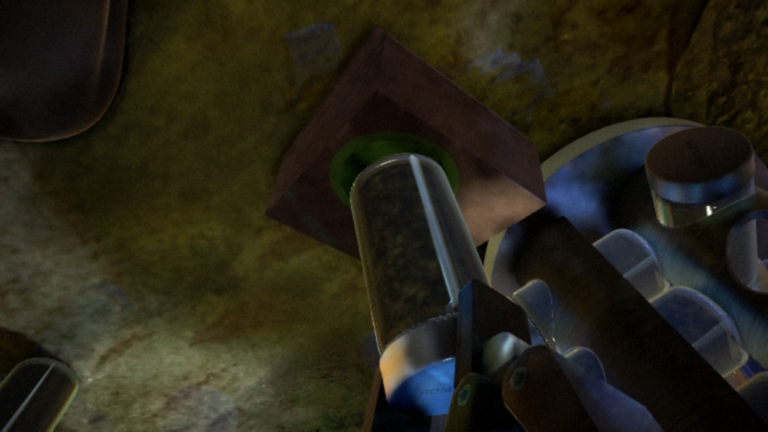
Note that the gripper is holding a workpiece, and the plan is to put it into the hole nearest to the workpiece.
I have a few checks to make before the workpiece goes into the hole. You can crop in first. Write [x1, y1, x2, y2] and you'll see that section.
[240, 92, 580, 432]
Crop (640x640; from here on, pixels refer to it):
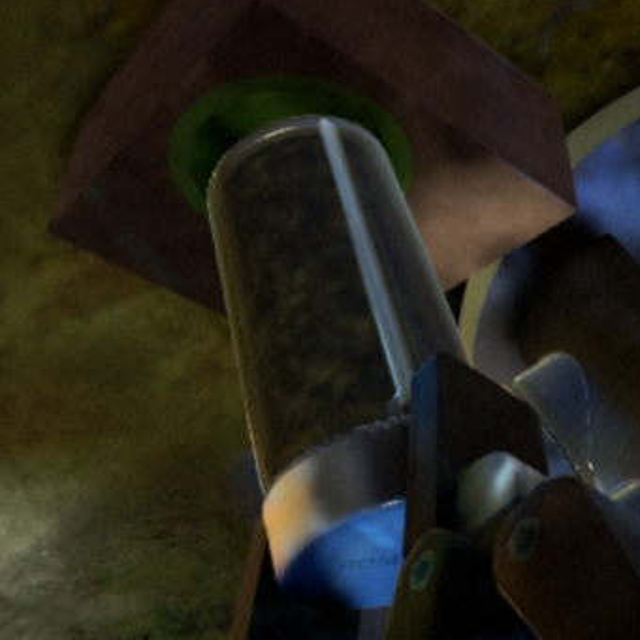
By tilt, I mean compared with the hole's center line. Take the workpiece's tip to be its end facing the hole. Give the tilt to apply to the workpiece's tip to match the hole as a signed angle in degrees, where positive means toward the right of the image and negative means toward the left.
+15°
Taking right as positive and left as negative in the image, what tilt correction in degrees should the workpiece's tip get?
15°
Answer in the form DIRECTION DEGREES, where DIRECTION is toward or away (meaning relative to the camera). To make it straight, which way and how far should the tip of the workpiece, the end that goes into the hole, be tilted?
toward 4
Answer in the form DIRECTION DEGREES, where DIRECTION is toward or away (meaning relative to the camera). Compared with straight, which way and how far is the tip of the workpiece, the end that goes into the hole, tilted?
away 4
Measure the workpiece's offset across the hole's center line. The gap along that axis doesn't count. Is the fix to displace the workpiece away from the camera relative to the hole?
Yes
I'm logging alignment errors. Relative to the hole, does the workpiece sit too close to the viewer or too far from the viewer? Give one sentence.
It sits too close to the viewer.
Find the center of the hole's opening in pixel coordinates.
(289,169)
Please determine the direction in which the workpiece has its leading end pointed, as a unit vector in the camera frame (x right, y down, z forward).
[-0.18, -0.72, 0.67]
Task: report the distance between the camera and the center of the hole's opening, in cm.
21.6 cm
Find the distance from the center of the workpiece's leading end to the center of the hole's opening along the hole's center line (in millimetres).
7.0
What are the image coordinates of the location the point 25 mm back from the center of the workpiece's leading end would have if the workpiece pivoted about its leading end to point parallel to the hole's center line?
(289,265)
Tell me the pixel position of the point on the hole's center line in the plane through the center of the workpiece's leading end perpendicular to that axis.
(287,190)
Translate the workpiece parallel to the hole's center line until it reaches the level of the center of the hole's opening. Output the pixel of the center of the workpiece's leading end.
(298,161)
